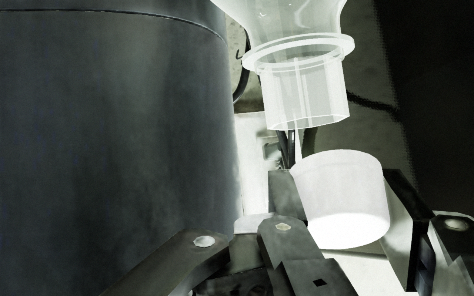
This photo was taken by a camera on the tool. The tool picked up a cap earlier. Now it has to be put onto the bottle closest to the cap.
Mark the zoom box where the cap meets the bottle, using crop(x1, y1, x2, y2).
crop(230, 60, 440, 270)
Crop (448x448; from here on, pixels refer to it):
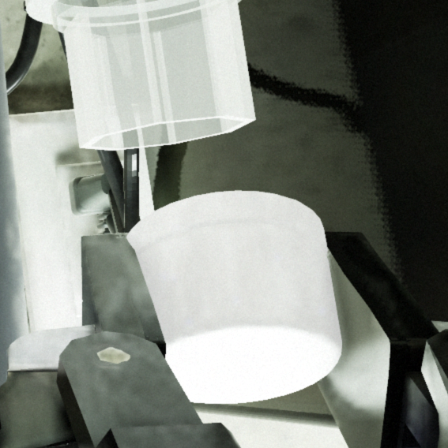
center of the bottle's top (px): (166, 134)
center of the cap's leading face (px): (222, 243)
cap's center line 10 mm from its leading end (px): (230, 304)
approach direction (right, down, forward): [-0.13, -0.99, 0.10]
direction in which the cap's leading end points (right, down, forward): [-0.02, -0.84, 0.54]
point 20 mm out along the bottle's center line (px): (188, 280)
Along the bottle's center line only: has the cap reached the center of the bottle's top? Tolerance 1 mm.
no
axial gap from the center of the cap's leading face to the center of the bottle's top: 15 mm
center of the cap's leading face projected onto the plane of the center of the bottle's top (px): (206, 141)
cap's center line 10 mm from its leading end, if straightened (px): (232, 310)
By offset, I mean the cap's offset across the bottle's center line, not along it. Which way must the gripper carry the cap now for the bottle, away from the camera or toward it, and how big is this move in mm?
Toward the camera, 15 mm.
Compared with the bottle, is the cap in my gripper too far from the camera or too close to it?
It's too far from the camera.
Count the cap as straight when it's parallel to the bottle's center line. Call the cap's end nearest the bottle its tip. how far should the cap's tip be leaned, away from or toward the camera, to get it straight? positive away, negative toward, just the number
-27°
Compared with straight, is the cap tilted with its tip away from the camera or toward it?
It's tilted with its tip away from the camera.
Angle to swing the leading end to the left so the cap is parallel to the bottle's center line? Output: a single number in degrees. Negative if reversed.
1
